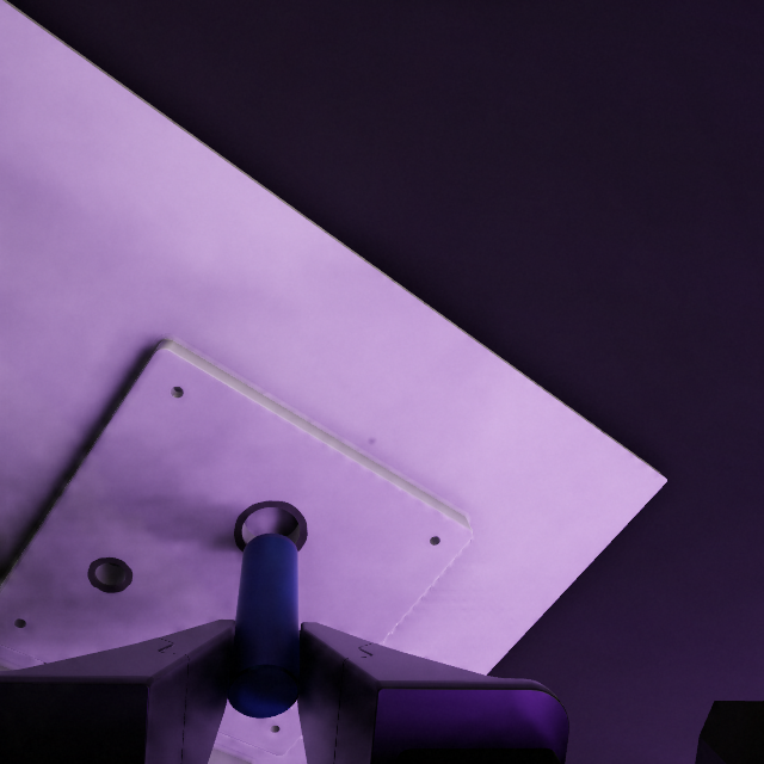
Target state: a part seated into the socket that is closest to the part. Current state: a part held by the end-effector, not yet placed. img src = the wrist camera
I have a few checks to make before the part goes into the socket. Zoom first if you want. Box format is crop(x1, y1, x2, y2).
crop(150, 450, 460, 760)
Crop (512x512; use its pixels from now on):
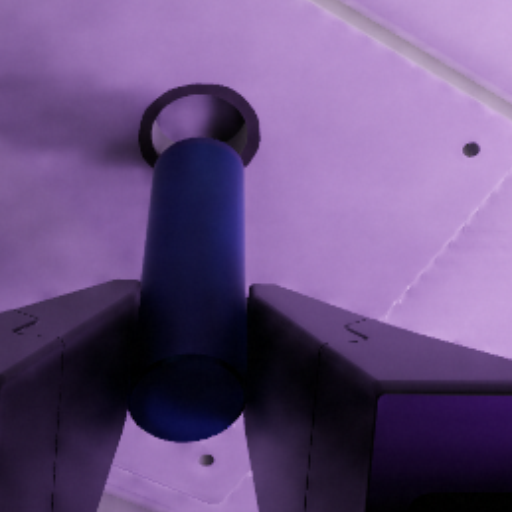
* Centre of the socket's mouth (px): (199, 135)
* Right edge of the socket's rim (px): (247, 136)
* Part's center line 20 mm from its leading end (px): (195, 251)
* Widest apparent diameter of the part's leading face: 92 px
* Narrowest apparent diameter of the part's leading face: 74 px
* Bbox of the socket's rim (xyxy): [151, 94, 247, 174]
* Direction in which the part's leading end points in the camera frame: [-0.13, -0.37, 0.92]
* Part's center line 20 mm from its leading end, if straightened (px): (194, 250)

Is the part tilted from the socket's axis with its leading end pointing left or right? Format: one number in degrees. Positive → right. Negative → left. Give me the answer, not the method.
-0.3

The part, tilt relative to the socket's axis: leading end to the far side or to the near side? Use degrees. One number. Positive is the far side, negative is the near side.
-0.9

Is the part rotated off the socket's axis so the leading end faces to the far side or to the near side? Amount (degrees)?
0.9° to the near side

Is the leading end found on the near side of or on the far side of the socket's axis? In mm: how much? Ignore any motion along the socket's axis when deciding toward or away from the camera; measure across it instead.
2.6 mm to the far side

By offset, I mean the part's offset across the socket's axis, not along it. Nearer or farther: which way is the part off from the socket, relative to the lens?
Farther
